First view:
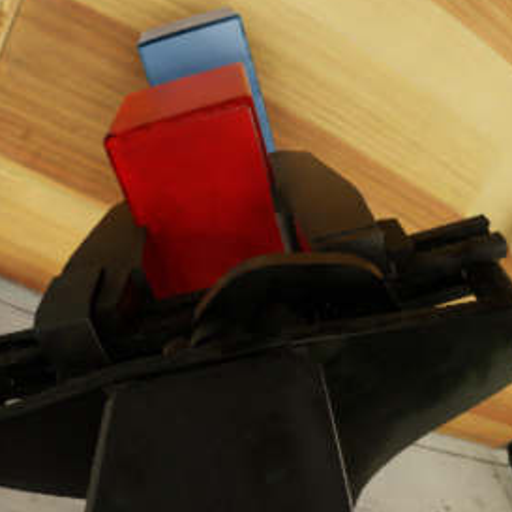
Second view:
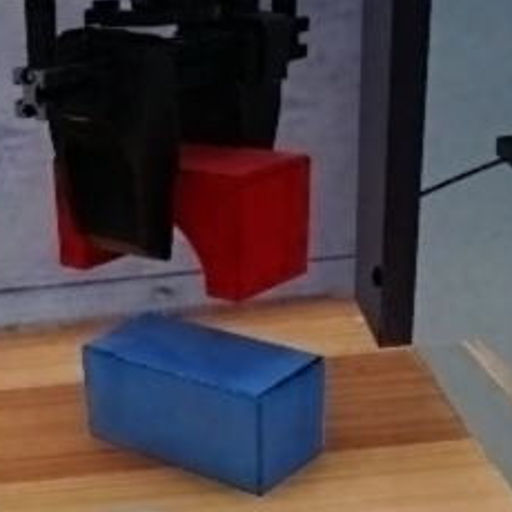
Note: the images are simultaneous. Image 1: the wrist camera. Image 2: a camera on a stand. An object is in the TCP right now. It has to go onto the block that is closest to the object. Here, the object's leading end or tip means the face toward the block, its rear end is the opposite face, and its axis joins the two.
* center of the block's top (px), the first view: [218, 131]
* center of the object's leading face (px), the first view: [218, 190]
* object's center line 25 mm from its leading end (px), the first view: [219, 243]
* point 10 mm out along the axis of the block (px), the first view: [221, 143]
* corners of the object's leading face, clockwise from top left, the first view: [122, 95], [242, 60], [298, 271], [198, 295]
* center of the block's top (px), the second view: [198, 349]
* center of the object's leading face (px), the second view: [179, 269]
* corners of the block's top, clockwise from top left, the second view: [77, 345], [148, 309], [328, 354], [259, 398]
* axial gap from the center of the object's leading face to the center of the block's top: 0.0194 m
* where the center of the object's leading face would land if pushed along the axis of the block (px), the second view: [183, 337]
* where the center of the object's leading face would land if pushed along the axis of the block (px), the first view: [213, 162]
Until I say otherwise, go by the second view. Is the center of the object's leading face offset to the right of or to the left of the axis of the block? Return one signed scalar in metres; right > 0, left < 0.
-0.0038
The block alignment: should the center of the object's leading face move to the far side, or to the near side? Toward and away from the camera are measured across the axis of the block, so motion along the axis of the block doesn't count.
near side
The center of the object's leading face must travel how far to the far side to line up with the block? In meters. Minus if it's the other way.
-0.0085
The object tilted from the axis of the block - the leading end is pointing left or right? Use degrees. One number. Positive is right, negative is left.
-2
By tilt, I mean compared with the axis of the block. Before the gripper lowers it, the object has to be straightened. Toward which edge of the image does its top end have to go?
Left
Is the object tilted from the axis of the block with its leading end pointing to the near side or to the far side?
near side
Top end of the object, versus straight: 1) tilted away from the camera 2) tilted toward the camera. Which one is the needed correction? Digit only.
2
